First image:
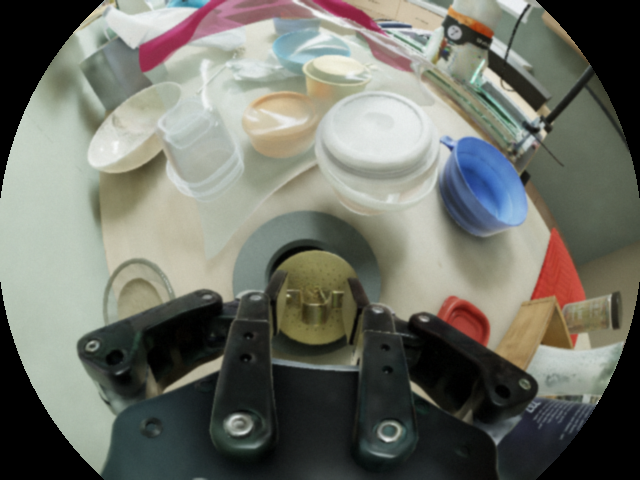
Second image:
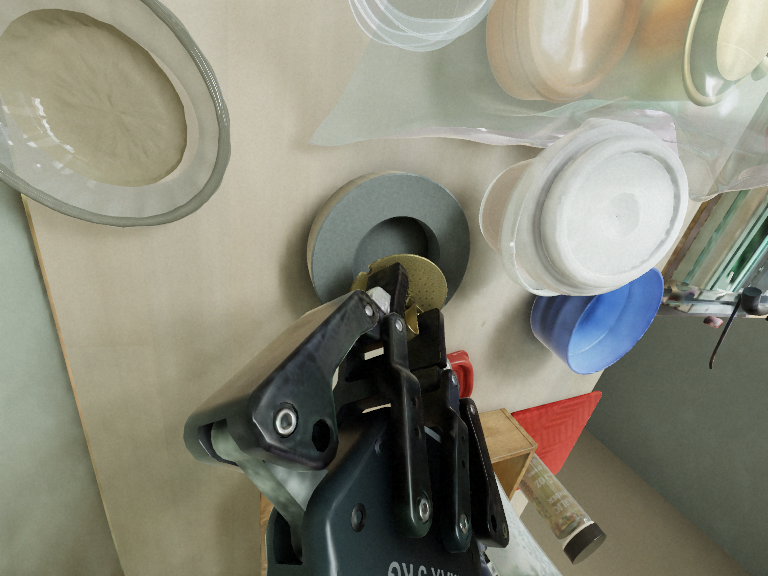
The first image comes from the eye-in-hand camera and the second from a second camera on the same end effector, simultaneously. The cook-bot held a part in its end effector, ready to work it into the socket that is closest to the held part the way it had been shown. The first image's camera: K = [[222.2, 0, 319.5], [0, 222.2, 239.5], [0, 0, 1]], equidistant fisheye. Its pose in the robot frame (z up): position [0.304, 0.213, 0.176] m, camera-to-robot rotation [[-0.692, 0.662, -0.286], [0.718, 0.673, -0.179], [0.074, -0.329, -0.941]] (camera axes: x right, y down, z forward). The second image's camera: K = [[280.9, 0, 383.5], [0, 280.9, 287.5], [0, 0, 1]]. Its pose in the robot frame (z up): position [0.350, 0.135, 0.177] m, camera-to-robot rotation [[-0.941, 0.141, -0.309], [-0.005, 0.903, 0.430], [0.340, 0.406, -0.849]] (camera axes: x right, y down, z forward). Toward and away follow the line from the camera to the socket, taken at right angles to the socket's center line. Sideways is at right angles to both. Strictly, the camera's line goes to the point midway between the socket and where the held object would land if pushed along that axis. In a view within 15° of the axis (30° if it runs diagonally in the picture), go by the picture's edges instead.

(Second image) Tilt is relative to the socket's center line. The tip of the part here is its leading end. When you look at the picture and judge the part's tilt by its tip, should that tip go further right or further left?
The tip should go further left.
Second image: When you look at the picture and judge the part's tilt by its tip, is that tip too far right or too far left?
The tip is too far right.
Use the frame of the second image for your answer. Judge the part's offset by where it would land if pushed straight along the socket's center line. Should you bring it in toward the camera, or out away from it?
In toward the camera
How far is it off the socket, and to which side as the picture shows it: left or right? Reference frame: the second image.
14.4 mm to the left
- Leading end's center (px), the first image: (315,298)
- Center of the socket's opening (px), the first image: (307,279)
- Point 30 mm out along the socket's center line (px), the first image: (307,271)
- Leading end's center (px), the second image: (397,297)
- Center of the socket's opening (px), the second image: (398,264)
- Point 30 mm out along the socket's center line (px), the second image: (419,282)
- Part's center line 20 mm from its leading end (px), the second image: (404,319)
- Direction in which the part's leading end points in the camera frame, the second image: [-0.14, -0.55, 0.82]
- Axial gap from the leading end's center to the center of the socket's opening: 17.7 mm
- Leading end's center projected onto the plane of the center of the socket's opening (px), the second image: (387,285)
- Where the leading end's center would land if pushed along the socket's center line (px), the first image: (314,300)
